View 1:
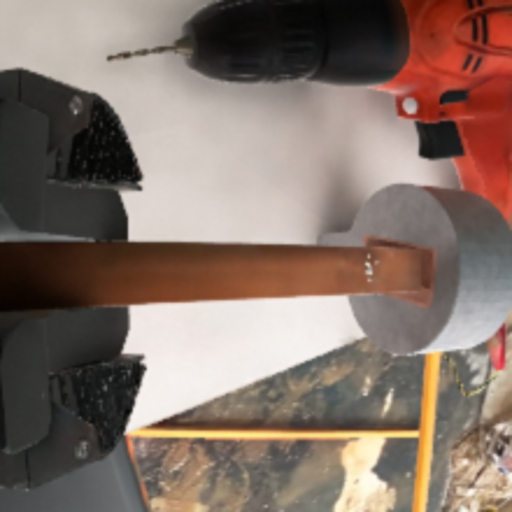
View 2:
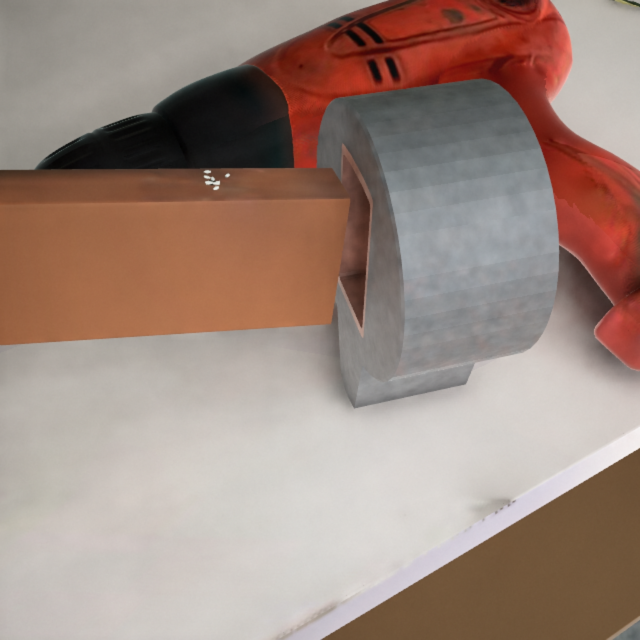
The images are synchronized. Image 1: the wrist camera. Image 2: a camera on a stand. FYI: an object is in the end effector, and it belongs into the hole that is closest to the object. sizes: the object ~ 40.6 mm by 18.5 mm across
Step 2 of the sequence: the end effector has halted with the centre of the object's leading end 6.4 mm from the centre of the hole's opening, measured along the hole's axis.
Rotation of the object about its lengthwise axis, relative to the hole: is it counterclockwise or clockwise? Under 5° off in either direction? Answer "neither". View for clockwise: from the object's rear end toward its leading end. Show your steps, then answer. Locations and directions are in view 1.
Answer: Across its leading end, its midline runs from (384, 290) to (385, 248)
Matched to the hole, that would run from (382, 289) to (387, 248)
So it's rolled about 8° counterclockwise
=> counterclockwise

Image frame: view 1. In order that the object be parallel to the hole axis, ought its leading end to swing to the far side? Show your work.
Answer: If it were straight, the object would be seen about 49° from end-on
It's seen about 40° from end-on
Its rear end leans 49 - 40 = 9° to the near side, so its leading end points to the far side
=> no
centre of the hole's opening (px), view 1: (395, 269)
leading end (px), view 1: (385, 269)
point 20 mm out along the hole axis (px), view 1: (361, 269)
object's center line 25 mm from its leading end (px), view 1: (346, 269)
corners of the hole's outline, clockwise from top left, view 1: (367, 236), (434, 251), (427, 305), (362, 285)
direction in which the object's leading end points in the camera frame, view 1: [0.73, -0.06, 0.68]
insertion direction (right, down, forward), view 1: [0.83, -0.05, 0.56]
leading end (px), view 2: (330, 247)
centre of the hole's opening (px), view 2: (353, 243)
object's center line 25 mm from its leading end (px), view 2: (241, 250)
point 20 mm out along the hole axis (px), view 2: (282, 255)
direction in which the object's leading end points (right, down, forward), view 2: [0.96, -0.06, 0.28]
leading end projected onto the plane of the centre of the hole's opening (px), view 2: (353, 243)
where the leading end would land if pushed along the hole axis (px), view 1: (395, 269)
